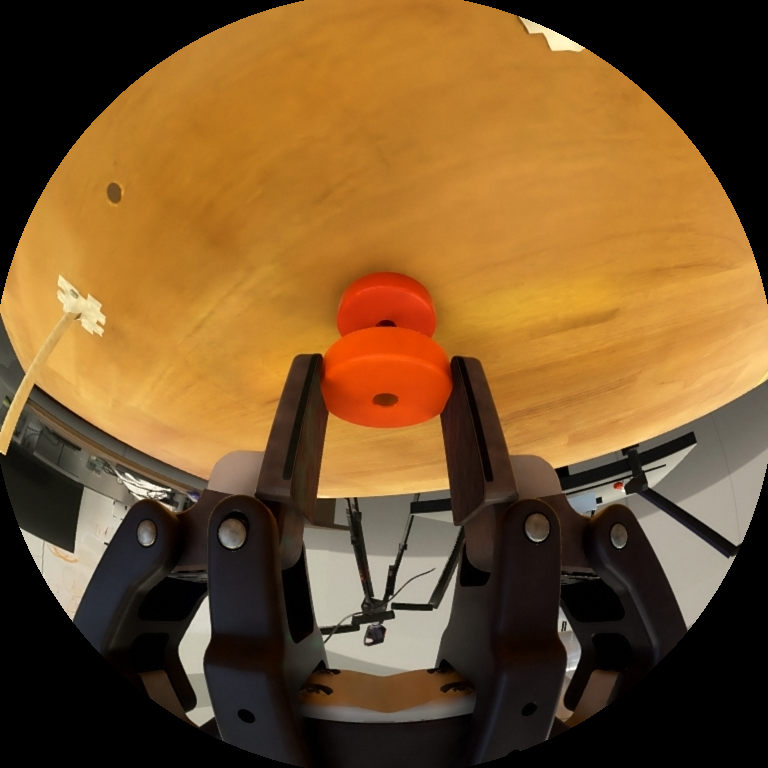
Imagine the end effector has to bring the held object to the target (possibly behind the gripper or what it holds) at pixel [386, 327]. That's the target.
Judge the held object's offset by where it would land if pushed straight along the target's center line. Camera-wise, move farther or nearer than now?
Farther
